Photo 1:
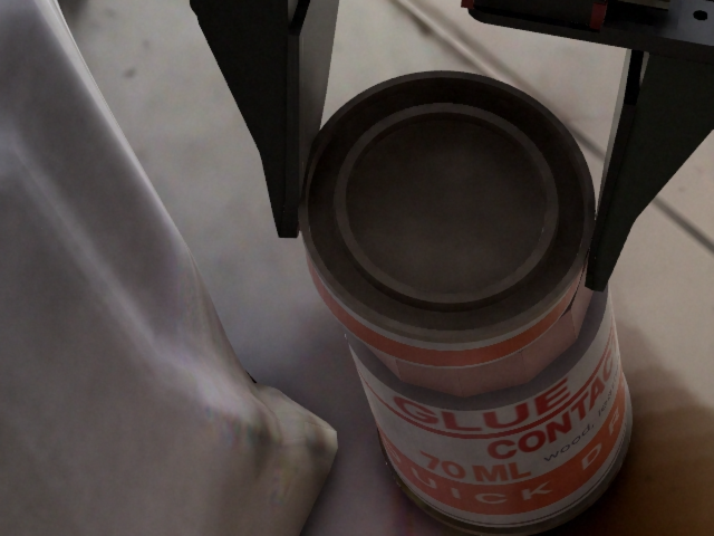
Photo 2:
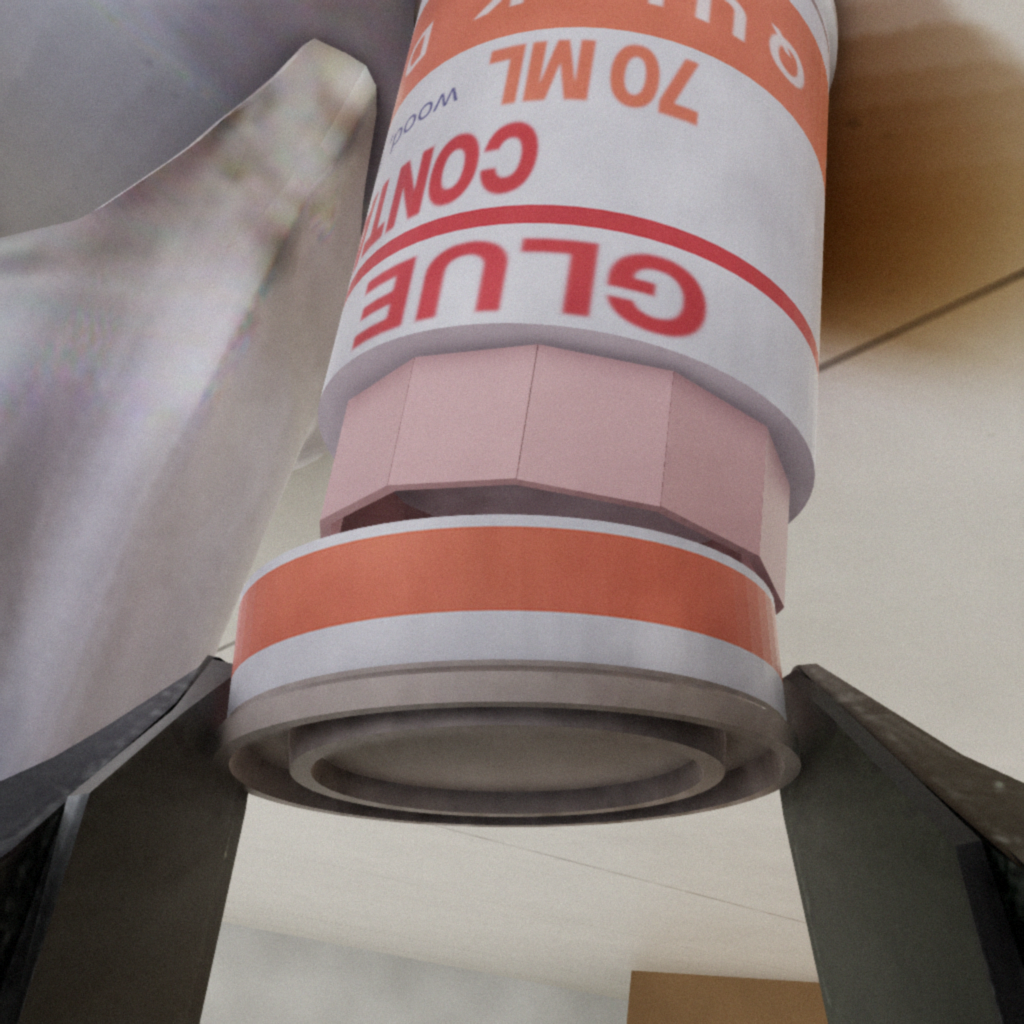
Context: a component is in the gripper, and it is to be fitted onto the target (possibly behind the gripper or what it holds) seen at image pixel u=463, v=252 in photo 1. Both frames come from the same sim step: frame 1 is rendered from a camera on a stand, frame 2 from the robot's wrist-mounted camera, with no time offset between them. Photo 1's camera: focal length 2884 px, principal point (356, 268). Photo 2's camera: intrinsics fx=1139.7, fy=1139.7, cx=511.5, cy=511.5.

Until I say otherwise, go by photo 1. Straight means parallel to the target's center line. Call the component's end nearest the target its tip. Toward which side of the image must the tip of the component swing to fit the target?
Right
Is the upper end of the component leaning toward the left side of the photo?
No
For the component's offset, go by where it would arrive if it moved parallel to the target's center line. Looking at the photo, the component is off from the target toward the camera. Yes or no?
No
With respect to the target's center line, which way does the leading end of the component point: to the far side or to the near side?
far side
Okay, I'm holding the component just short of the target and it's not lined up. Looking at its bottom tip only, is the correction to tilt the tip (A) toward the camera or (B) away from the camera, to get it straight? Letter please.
A
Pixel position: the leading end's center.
(444, 239)
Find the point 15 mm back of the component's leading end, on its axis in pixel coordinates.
(446, 211)
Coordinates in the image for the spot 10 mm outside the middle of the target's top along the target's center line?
(458, 232)
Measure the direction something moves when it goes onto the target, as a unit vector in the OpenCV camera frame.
[0.14, 0.46, 0.88]
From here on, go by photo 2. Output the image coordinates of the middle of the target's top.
(545, 587)
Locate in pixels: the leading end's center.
(508, 623)
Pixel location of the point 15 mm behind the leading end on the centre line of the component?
(508, 738)
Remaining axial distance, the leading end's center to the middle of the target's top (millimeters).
5.7 mm
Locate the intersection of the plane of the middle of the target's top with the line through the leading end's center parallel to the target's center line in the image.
(514, 582)
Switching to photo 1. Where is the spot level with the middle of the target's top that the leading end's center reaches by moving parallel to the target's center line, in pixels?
(447, 250)
